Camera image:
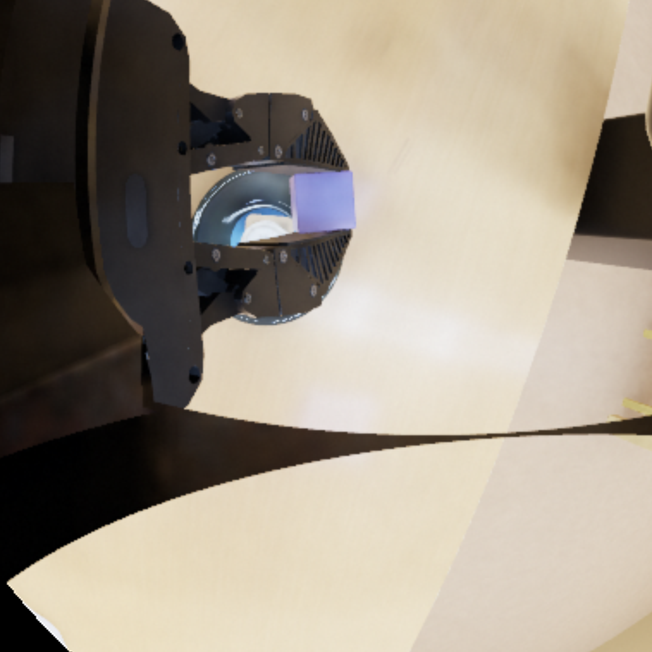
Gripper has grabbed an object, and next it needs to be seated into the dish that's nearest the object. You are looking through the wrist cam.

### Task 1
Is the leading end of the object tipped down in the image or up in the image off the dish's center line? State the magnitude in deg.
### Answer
0 degrees

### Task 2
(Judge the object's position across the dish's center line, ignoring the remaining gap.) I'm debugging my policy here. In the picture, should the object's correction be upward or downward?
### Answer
Downward

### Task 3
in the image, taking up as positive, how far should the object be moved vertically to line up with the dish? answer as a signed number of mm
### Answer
-25.2 mm

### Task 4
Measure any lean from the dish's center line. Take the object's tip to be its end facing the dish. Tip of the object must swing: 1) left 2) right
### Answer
1
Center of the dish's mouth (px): [268, 246]
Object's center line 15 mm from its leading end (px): [321, 201]
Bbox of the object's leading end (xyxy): [289, 174, 344, 230]
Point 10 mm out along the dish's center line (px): [270, 248]
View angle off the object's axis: 9 degrees

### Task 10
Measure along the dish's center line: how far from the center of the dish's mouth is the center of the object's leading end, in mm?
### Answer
Can't tell exactly when looking along the axis: probably 5 to 31 mm. A side view would settle it.
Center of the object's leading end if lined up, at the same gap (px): [272, 250]
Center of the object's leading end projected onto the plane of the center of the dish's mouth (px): [309, 202]
